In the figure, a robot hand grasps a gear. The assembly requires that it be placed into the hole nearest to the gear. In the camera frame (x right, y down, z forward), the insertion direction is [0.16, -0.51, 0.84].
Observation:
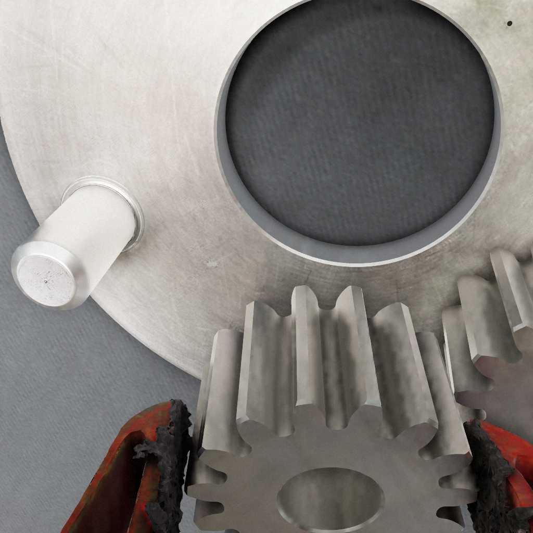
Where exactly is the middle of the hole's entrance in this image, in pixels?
(353, 143)

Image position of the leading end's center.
(322, 378)

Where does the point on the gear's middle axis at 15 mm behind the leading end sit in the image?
(326, 446)

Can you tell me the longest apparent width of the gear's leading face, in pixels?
240

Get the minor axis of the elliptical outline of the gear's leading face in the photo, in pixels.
172

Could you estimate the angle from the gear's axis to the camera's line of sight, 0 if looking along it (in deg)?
45

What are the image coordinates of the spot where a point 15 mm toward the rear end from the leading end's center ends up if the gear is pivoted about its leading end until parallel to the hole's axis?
(314, 441)

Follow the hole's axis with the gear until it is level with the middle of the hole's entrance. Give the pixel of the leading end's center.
(331, 304)

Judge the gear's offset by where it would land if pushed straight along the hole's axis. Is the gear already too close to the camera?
No

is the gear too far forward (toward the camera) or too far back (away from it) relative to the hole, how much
too far back, 35.5 mm

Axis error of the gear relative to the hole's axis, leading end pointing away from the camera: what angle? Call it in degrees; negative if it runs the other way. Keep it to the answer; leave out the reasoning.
-3

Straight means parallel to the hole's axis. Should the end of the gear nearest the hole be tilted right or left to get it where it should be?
right

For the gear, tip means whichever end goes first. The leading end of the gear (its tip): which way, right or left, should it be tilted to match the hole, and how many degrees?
Right, 8°
